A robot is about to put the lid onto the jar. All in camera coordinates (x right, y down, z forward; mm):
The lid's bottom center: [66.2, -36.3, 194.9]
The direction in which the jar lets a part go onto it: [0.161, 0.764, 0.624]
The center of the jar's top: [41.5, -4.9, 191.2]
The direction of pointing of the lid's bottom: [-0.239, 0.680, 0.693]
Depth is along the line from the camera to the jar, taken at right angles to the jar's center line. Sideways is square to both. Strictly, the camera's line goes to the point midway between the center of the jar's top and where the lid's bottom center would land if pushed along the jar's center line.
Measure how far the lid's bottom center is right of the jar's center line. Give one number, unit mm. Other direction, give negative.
22
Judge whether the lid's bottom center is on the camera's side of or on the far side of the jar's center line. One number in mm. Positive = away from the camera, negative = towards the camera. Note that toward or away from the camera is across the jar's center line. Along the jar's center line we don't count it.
28
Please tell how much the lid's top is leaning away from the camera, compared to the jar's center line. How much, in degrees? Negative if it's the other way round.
-1
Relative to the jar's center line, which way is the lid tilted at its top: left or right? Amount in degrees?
24° right
